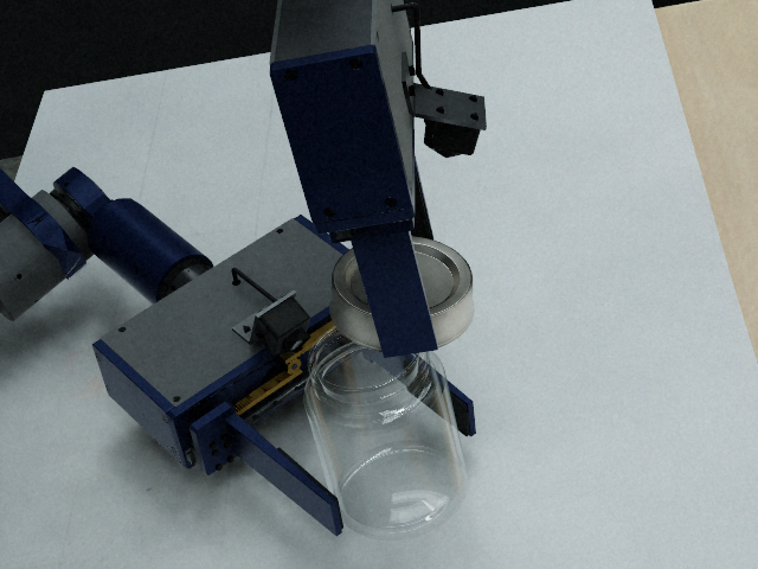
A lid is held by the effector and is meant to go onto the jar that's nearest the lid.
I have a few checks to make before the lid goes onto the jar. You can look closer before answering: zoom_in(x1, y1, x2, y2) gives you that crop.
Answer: zoom_in(230, 170, 570, 510)
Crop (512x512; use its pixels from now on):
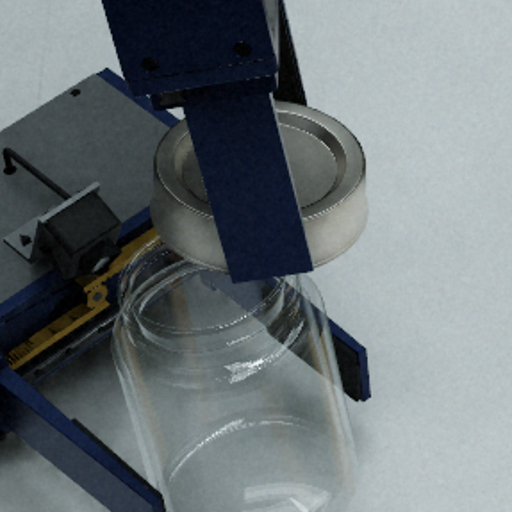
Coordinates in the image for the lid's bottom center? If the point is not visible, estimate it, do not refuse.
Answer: (259, 208)
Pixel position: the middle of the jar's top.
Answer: (204, 273)
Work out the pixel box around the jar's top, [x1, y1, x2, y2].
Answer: [116, 216, 292, 332]
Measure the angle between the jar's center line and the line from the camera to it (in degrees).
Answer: 52
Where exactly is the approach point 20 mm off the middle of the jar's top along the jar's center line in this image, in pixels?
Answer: (192, 227)
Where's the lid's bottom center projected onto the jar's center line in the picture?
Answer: (194, 237)
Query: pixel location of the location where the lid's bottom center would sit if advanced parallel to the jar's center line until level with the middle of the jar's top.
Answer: (267, 244)
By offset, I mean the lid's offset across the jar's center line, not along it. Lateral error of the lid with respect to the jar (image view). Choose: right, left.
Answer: Right
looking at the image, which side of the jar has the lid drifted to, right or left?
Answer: right
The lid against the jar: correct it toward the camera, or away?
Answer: toward the camera
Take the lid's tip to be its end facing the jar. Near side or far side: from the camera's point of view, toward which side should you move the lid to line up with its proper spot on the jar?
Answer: Near side
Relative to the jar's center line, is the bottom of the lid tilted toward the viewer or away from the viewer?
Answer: away
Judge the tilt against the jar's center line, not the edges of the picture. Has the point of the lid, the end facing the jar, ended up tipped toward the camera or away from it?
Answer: Away from it
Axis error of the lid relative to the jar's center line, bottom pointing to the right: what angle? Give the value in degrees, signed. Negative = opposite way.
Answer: -11
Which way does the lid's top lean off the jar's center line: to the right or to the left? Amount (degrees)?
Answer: 11° right
